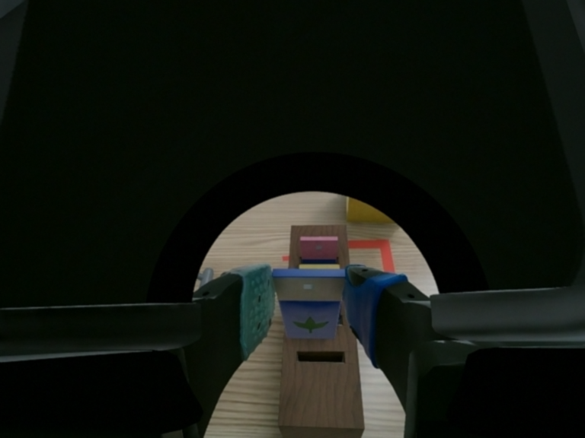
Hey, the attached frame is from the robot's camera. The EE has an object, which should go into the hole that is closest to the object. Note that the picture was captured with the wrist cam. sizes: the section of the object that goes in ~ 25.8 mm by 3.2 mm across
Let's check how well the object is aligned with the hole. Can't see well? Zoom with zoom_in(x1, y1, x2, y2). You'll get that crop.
zoom_in(230, 210, 420, 400)
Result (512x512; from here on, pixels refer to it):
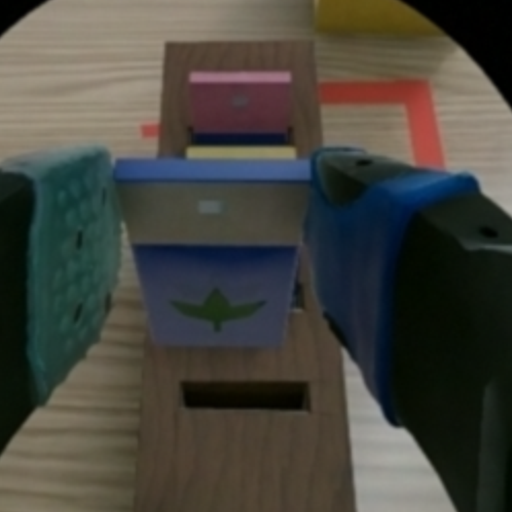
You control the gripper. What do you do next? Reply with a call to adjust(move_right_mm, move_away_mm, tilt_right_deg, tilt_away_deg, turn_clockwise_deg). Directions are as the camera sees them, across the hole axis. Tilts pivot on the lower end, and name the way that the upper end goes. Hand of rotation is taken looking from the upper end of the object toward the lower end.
adjust(5.0, 0.3, -1, 8, 0)
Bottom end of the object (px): [218, 338]
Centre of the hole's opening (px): [243, 396]
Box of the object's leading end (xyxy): [153, 329, 283, 347]
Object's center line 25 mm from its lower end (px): [216, 297]
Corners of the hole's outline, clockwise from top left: [179, 380], [307, 383], [309, 412], [178, 409]
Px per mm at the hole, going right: 4.5
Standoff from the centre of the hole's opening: 30.3 mm
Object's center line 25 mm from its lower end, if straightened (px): [215, 277]
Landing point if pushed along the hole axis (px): [221, 397]
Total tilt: 8 degrees
